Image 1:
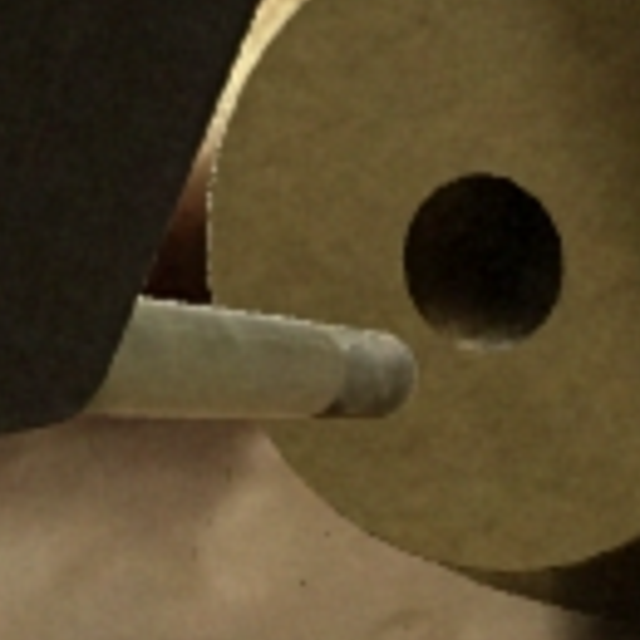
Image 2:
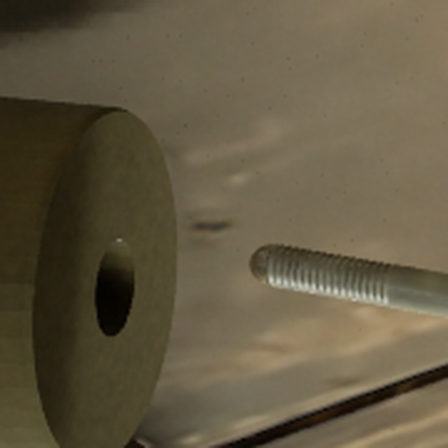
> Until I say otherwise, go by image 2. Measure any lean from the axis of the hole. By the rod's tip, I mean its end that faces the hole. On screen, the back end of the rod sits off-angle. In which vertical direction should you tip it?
Up
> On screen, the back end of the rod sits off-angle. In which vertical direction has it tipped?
Down
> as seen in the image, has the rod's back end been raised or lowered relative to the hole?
it's been lowered.
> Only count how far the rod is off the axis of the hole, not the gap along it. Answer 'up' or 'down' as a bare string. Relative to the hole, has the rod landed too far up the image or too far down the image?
up
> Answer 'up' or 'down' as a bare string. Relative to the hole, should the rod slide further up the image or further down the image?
down
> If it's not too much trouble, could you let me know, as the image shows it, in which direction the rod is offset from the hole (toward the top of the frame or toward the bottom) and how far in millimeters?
Toward the top of the frame, 3.9 mm
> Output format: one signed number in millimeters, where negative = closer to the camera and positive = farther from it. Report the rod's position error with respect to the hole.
2.3
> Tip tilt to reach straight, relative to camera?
12.8° toward the camera.
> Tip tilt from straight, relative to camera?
12.8° away from the camera.
